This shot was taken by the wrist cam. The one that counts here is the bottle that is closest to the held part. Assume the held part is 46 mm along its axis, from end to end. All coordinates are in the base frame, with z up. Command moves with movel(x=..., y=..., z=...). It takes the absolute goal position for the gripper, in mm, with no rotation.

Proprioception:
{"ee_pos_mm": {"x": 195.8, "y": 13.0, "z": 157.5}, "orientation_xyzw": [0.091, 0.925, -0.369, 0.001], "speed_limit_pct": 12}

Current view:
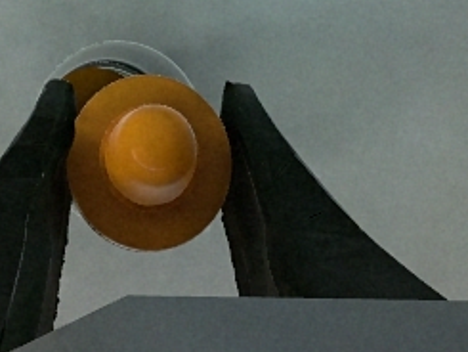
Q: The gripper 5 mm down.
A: movel(x=195.8, y=13.0, z=152.5)
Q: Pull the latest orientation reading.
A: [0.091, 0.925, -0.369, 0.001]
